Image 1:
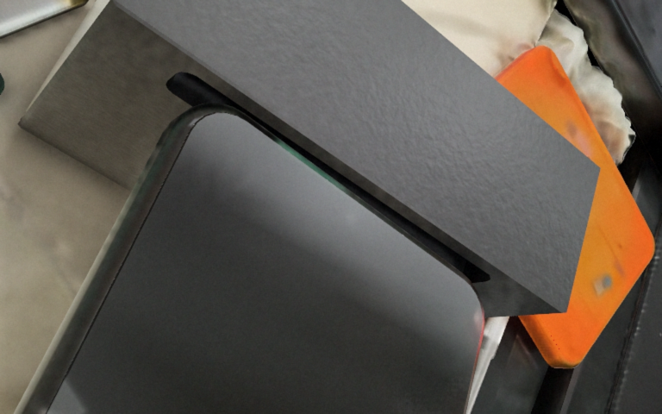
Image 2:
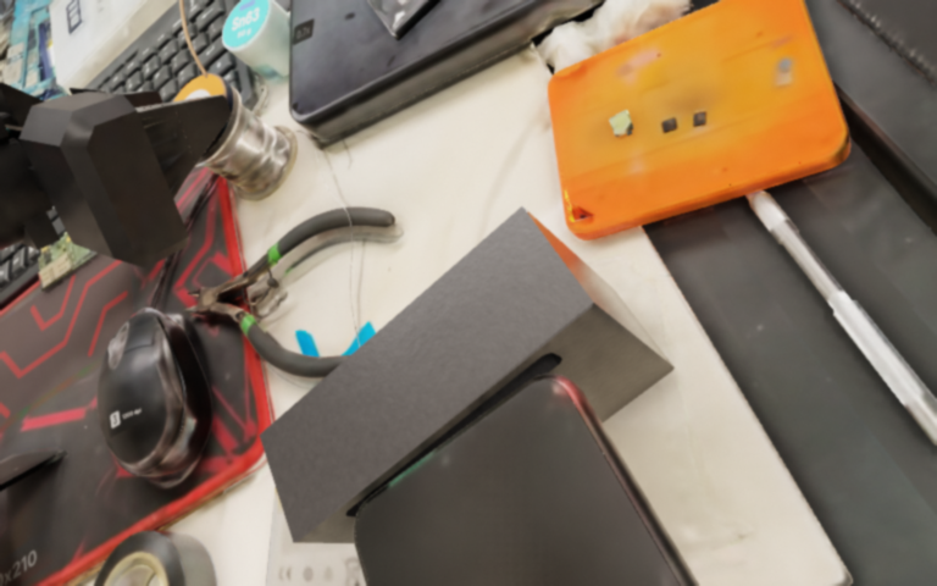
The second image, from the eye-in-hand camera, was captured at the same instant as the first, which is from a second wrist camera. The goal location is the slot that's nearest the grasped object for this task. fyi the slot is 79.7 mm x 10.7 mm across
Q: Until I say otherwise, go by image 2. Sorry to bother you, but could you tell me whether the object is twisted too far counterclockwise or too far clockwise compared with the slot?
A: Clockwise

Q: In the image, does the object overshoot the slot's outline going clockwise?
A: Yes.

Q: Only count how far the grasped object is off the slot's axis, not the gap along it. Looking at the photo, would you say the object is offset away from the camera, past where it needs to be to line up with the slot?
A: No

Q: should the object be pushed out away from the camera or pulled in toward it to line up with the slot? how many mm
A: pushed out away from the camera, 3.4 mm

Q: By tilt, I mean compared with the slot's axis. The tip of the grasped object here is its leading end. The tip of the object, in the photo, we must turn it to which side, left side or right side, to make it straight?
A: left

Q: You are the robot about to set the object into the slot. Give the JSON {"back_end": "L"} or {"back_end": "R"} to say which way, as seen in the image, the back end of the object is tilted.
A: {"back_end": "L"}

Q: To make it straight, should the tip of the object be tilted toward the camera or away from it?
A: The tip should be tilted 4.7° toward the camera.

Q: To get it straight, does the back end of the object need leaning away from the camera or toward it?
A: Away from the camera

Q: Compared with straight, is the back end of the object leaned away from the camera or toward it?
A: Toward the camera
